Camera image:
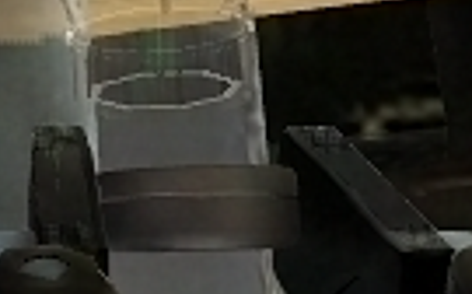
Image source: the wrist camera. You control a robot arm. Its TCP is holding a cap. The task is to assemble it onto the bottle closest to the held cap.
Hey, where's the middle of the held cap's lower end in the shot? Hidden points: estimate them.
(189, 173)
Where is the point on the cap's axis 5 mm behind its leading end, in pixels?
(192, 213)
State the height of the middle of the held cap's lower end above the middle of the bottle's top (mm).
11.9
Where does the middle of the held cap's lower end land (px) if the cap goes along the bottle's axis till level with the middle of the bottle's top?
(181, 82)
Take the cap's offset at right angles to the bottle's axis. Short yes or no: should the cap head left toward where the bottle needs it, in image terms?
Yes
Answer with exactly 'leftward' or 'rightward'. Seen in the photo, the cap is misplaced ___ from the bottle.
rightward
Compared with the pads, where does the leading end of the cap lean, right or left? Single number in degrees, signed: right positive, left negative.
-1
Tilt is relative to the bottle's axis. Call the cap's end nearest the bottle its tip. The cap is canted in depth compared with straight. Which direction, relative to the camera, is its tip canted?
Toward the camera
